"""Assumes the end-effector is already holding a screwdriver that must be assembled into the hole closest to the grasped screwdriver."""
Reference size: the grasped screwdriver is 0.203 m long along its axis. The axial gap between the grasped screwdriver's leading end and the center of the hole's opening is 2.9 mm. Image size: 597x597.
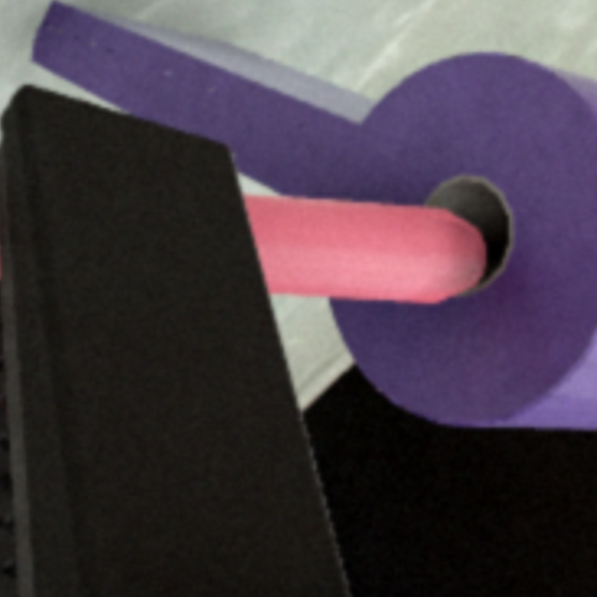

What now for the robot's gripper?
Tilt the screwdriver's tail end 2 deg toward the top of the picture and 10 deg nearer to the camera, pivoting on its leading end. Shift the screwdriver 2.3 mm toward the top of the picture and 2.6 mm further from the camera. Then slide it straight in.

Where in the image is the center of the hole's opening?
(463, 235)

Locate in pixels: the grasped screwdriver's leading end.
(464, 257)

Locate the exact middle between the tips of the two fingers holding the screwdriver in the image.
(74, 226)

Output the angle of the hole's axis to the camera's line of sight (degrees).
36

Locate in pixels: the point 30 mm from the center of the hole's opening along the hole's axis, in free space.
(283, 207)

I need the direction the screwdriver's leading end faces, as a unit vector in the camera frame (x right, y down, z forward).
[0.75, 0.14, 0.64]

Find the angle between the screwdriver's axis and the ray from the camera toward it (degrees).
46

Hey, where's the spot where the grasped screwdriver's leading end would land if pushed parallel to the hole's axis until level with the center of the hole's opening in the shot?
(479, 259)
